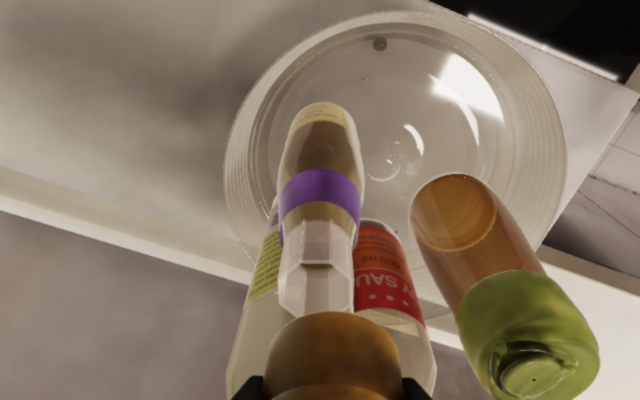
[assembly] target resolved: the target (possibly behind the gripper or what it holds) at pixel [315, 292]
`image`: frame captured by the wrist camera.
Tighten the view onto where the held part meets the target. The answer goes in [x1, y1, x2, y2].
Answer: [160, 80, 480, 400]
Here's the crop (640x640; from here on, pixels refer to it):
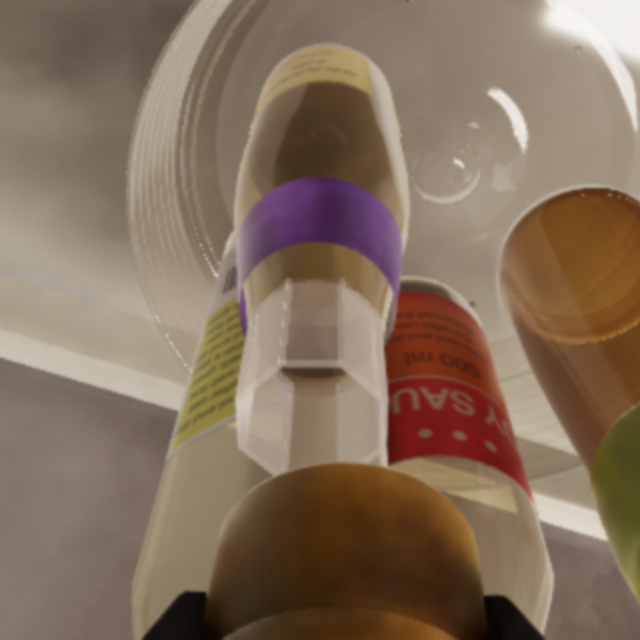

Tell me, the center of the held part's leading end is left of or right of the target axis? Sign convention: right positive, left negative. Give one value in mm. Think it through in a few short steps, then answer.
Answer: Leading end at (346, 553), target at (311, 424)
Gap along the axis ≈ 37.9 mm
Pushed straight on, it lands at (344, 385)
Its miss has a component of 32.2 px right
Scale that way ≈ 5.76 px/mm
Offset = 32.2 / 5.76 = 5.6 mm
So: 5.6

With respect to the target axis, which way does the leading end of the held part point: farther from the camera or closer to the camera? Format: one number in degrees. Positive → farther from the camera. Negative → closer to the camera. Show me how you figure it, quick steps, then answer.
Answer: If it were straight, the held part would be seen about 45° from end-on
It's seen about 51° from end-on
Its rear end leans 51 - 45 = 6° farther from the camera, so its leading end points closer to the camera
So: -6

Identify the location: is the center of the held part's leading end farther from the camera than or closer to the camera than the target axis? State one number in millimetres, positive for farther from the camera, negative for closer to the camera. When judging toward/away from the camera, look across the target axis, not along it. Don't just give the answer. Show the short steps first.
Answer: Leading end at (346, 553), target at (311, 424)
Gap along the axis ≈ 37.9 mm
Pushed straight on, it lands at (344, 385)
Its miss has a component of 39.2 px closer to the camera
Scale that way ≈ 4.73 px/mm
Offset = 39.2 / 4.73 = 8.3 mm
So: -8.3

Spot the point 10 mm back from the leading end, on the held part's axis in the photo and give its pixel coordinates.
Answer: (345, 621)

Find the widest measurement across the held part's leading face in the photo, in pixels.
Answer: 259

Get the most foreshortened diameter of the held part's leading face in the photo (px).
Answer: 174

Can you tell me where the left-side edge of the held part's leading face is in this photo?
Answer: (217, 548)

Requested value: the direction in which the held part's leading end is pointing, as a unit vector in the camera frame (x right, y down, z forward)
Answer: [0.04, -0.51, 0.86]

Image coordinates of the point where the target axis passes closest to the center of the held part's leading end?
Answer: (303, 597)

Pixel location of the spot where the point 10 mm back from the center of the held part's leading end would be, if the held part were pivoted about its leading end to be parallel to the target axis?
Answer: (346, 616)

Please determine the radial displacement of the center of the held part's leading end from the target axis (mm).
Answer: 10.0
